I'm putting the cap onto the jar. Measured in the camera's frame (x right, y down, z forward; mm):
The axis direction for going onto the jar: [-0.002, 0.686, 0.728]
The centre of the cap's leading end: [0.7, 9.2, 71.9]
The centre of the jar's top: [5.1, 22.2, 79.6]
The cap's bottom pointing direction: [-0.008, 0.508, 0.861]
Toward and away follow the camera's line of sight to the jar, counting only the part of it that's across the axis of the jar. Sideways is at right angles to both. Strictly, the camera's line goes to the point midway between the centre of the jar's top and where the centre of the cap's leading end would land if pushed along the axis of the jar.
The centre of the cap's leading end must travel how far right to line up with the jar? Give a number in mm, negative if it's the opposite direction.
4.7
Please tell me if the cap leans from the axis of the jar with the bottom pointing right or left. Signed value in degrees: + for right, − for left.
-1
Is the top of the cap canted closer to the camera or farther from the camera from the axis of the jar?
Closer
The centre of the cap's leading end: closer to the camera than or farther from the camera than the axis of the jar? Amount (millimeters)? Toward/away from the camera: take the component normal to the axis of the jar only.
Farther, 3.9 mm
